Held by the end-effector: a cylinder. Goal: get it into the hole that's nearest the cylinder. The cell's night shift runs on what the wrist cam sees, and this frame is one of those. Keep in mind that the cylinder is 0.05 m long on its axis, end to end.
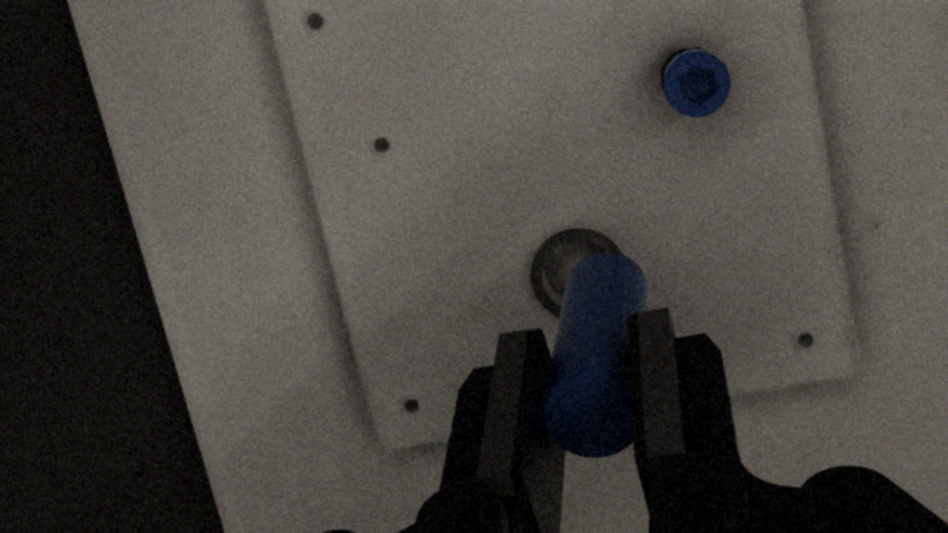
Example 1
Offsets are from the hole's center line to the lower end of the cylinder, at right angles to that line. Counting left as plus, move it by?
6.5 mm

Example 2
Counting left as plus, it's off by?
-6.5 mm

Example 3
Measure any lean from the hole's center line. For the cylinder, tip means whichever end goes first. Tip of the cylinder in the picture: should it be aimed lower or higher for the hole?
lower

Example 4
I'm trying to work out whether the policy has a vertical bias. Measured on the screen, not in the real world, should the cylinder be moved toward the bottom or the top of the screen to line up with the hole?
Bottom

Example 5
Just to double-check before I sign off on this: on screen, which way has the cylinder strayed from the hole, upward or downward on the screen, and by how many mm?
Upward, 4.5 mm
